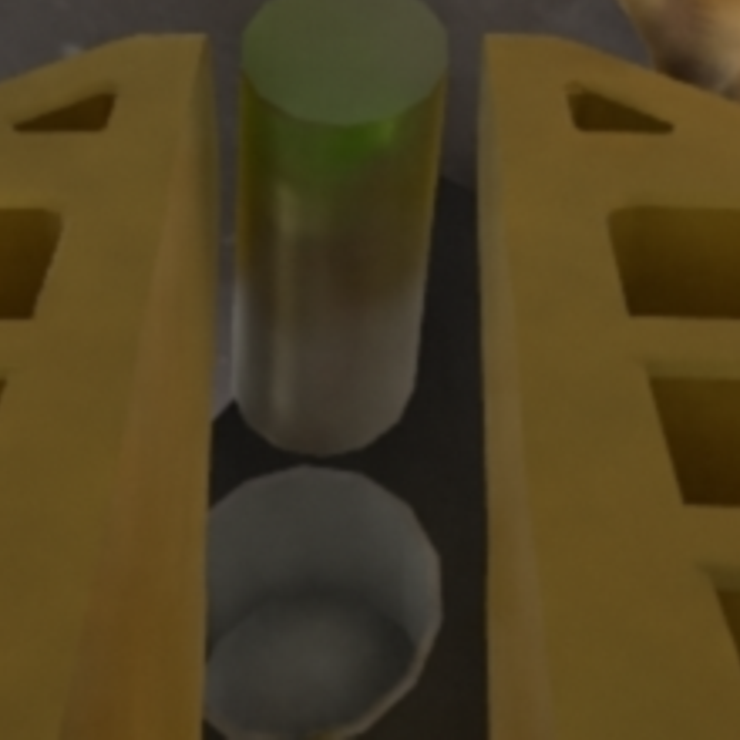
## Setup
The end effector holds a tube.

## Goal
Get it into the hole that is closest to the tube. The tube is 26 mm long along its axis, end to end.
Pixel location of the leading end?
[323, 371]
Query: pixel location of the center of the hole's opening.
[300, 597]
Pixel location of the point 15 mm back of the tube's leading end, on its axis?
[332, 198]
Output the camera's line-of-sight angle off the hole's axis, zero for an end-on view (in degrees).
32
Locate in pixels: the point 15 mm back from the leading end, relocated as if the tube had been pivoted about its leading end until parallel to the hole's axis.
[311, 195]
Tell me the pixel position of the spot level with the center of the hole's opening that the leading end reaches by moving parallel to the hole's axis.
[330, 486]
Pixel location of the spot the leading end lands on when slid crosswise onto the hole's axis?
[290, 480]
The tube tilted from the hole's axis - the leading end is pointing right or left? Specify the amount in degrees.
5 deg left
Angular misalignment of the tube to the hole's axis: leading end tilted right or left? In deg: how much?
5 deg left
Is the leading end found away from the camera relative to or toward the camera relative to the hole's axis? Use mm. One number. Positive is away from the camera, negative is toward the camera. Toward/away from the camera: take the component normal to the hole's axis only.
7
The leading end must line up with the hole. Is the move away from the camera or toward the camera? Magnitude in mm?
7 mm toward
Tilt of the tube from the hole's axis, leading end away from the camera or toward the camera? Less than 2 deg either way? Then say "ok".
ok
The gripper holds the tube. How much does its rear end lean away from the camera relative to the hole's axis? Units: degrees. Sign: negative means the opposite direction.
-1
